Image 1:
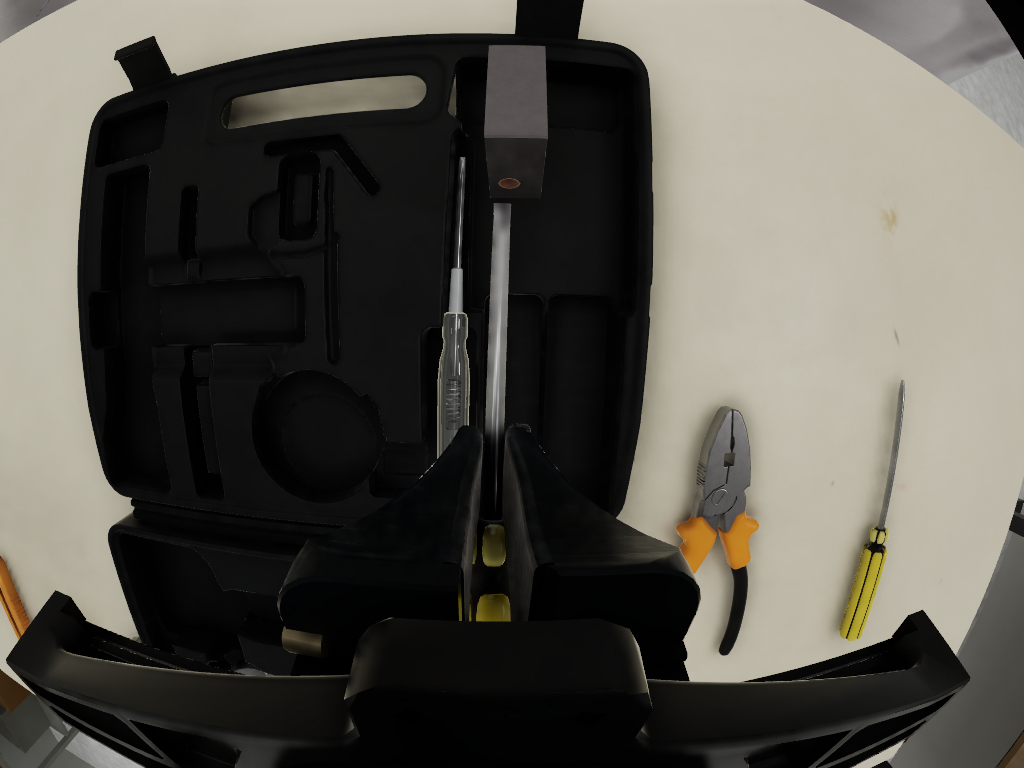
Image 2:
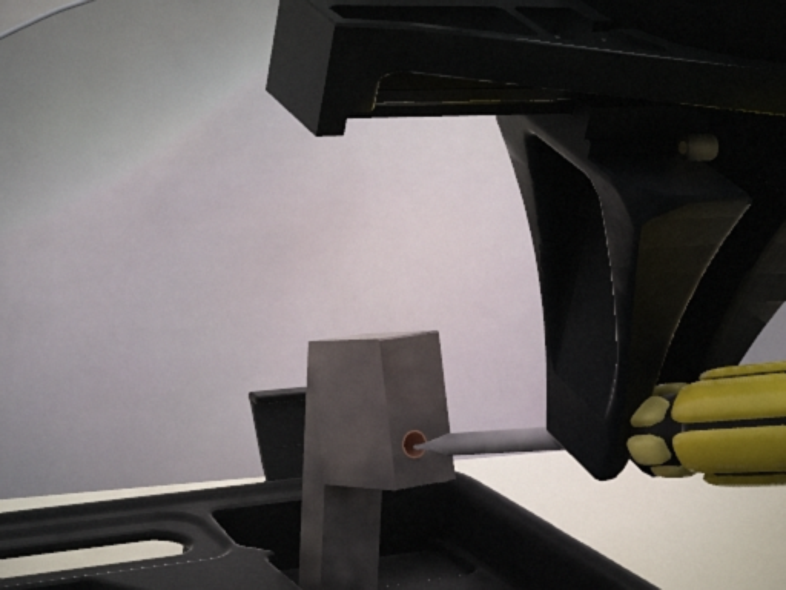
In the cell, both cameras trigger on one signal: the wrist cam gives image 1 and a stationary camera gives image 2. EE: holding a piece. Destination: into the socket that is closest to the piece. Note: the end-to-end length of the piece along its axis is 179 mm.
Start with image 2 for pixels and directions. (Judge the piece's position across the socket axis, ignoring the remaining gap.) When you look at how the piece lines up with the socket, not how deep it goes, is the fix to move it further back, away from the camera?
Yes

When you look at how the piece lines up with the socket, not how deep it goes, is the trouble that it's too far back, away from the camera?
No

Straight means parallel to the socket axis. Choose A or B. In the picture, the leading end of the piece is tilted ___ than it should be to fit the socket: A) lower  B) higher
A

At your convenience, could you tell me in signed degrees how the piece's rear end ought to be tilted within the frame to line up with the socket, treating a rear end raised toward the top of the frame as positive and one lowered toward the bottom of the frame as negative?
-3°

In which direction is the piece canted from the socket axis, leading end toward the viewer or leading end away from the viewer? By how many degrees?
1° away
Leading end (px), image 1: [502, 204]
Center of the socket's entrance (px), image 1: [509, 183]
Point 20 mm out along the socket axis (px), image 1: [508, 242]
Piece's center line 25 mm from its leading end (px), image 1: [499, 280]
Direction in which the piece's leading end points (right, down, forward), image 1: [0.03, -0.99, 0.15]
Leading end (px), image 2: [423, 446]
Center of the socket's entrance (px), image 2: [414, 444]
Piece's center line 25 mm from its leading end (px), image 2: [479, 442]
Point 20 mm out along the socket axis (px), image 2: [459, 446]
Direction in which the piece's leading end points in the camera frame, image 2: [-0.48, 0.09, 0.87]
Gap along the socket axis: 7.2 mm
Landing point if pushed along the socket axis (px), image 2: [407, 445]
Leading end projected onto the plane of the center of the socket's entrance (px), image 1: [502, 183]

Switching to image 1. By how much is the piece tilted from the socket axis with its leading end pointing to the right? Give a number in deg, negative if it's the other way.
1

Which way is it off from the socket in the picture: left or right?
Left
